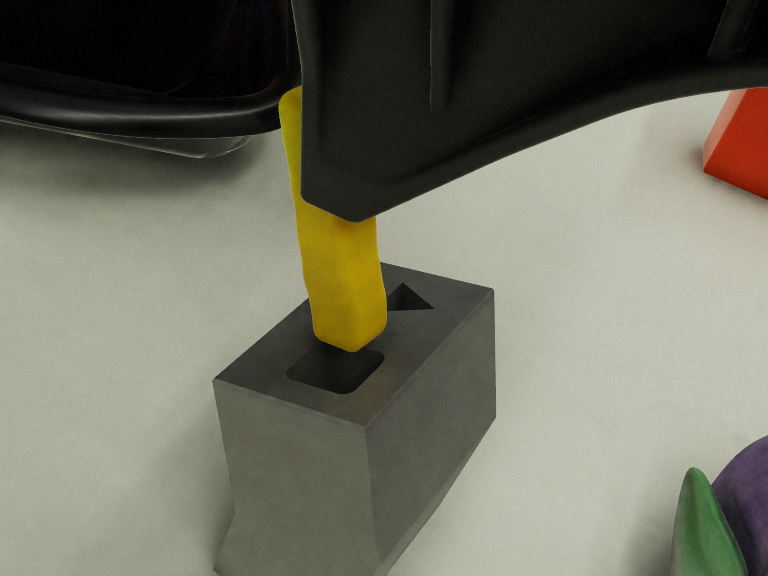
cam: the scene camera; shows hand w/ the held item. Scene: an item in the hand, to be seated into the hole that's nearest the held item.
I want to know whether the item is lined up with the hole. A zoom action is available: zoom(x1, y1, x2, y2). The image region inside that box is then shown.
zoom(150, 170, 430, 450)
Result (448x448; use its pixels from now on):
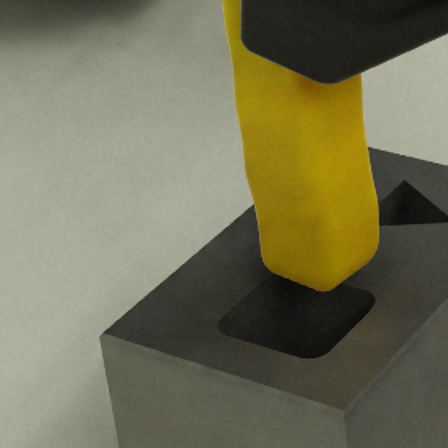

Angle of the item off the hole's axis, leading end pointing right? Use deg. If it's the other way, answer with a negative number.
1

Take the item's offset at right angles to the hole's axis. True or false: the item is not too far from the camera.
False

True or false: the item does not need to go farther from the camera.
True

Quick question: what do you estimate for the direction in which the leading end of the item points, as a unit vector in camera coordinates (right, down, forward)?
[0.08, 0.85, 0.52]

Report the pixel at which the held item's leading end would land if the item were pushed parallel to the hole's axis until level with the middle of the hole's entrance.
(323, 281)

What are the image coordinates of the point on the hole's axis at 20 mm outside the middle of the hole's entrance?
(282, 173)

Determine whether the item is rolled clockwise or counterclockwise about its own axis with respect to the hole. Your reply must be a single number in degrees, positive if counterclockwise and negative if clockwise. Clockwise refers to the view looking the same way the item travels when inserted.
-7

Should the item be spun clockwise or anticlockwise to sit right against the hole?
anticlockwise

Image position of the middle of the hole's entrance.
(297, 312)

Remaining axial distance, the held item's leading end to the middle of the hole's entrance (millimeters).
1.9 mm

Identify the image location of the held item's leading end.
(321, 268)

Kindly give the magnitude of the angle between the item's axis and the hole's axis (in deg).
1
